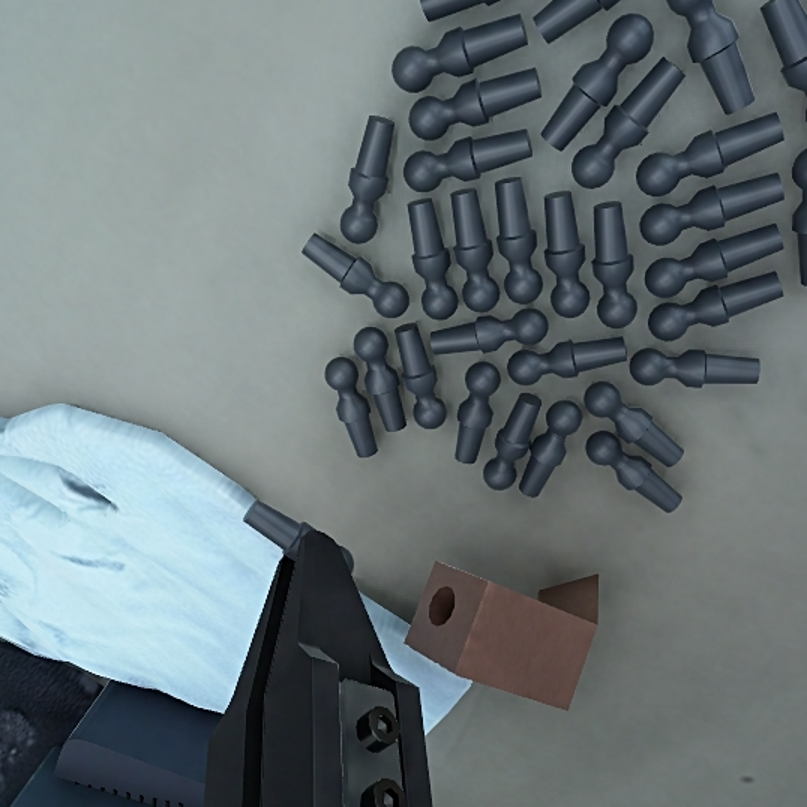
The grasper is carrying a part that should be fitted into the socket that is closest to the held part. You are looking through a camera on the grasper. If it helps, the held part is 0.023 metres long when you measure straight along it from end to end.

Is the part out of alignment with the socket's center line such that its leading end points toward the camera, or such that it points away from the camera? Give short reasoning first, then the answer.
If it were straight, the part would be seen about 61° from end-on
It's seen about 71° from end-on
Its back end leans 71 - 61 = 10° away from the camera, so its leading end points toward the camera
Final answer: Toward

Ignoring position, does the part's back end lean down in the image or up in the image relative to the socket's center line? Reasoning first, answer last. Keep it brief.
Leading end at (350, 573)
20 mm back along its center line: (264, 519)
If it were straight, that would be at (259, 540)
The difference has a component of 21.4 px up in the image
At about 5.59 px/mm, that's 21.4 / 5.59 = 3.8 mm
Its back end leans asin(3.8 / 20) = 11° that way, so its leading end points down in the image
Final answer: Up

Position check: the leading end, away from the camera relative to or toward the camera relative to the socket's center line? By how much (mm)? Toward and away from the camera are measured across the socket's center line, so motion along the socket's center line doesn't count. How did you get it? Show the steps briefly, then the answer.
Leading end at (350, 573), socket at (441, 606)
Gap along the axis ≈ 21.0 mm
Pushed straight in, it lands at (434, 604)
Its miss has a component of 6.9 px away from the camera
Scale that way ≈ 2.88 px/mm
Offset = 6.9 / 2.88 = 2.4 mm
Final answer: 2.4 mm away

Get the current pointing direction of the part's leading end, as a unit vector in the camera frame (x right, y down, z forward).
[0.78, 0.56, 0.29]

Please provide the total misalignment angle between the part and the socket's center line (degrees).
15
